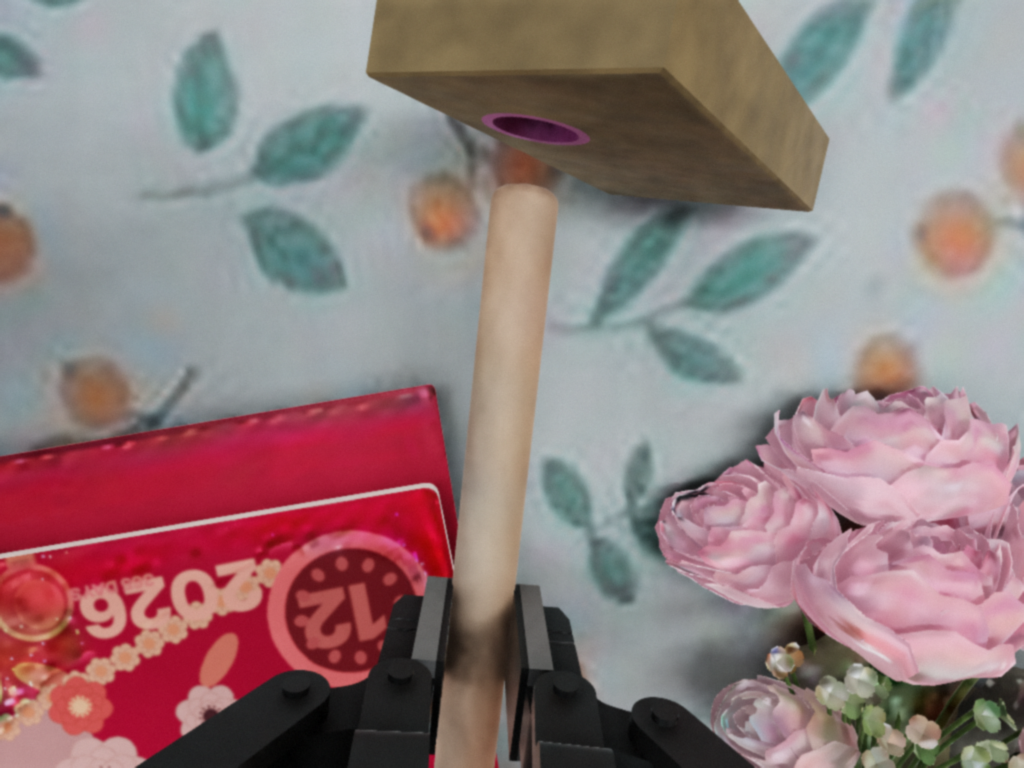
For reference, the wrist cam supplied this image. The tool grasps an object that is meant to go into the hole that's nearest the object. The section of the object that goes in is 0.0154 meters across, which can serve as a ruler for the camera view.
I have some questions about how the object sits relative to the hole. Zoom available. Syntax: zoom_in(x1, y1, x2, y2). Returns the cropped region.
zoom_in(370, 20, 780, 430)
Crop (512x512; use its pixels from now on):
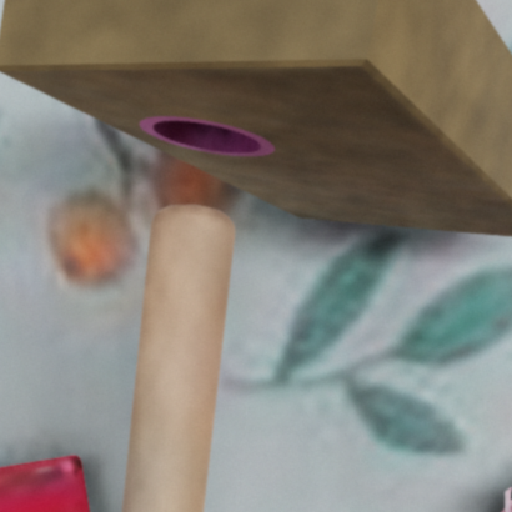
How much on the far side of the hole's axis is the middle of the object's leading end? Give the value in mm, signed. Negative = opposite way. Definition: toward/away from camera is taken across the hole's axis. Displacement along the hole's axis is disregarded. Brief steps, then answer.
Leading end at (195, 204), hole at (206, 137)
Gap along the axis ≈ 10.9 mm
Pushed straight in, it lands at (206, 142)
Its miss has a component of 4.9 px further from the camera
Scale that way ≈ 1.25 px/mm
Offset = 4.9 / 1.25 = 3.9 mm
So: 3.9
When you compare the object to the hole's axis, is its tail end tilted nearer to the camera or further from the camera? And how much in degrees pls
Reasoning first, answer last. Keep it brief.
If it were straight, the object would be seen about 82° from end-on
It's seen about 82° from end-on
Its tail end leans 82 - 82 = 0°
So: 0°
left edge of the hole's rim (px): (152, 127)
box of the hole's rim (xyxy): [152, 120, 260, 152]
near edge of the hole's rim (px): (209, 124)
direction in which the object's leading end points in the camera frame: [0.11, -0.98, -0.14]
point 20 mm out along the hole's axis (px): (186, 252)
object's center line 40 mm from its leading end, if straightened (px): (156, 421)
